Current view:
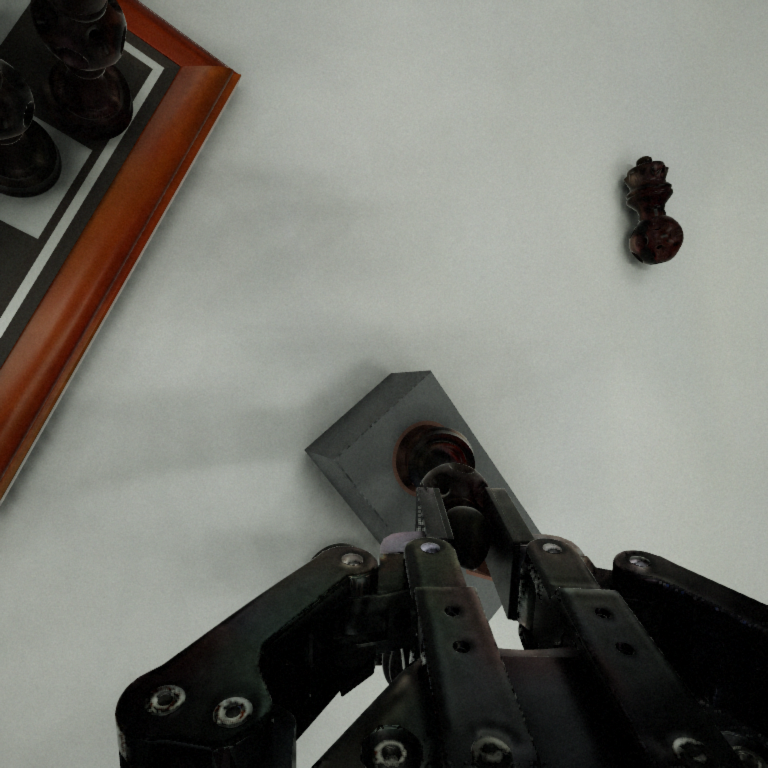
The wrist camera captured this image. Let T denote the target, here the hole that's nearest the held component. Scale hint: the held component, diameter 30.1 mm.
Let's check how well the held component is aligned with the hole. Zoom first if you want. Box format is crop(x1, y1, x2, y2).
crop(370, 260, 730, 620)
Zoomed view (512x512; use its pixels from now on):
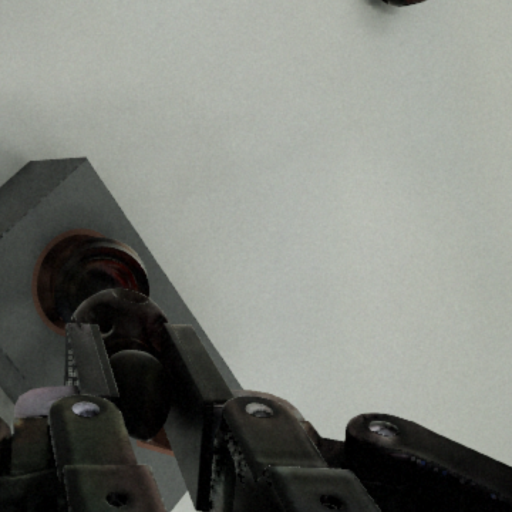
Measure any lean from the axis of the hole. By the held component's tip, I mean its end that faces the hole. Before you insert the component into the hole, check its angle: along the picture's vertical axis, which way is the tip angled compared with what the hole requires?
Up
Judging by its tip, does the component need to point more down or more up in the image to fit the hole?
down
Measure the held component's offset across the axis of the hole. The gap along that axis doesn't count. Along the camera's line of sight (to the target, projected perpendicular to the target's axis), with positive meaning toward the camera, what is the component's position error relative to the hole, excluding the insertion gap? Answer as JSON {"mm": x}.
{"mm": -2.1}
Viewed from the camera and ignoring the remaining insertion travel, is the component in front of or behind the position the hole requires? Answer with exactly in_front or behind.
behind
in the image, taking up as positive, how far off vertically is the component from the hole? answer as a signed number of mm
+1.1 mm
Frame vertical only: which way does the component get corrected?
Toward the bottom
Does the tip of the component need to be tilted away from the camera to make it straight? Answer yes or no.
no
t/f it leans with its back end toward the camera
true
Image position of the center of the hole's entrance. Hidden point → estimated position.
(80, 283)
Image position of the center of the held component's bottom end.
(98, 283)
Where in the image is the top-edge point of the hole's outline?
(90, 235)
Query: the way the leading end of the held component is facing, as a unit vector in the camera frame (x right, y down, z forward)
[-0.02, -0.17, 0.99]
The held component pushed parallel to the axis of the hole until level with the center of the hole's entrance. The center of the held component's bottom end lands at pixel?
(86, 280)
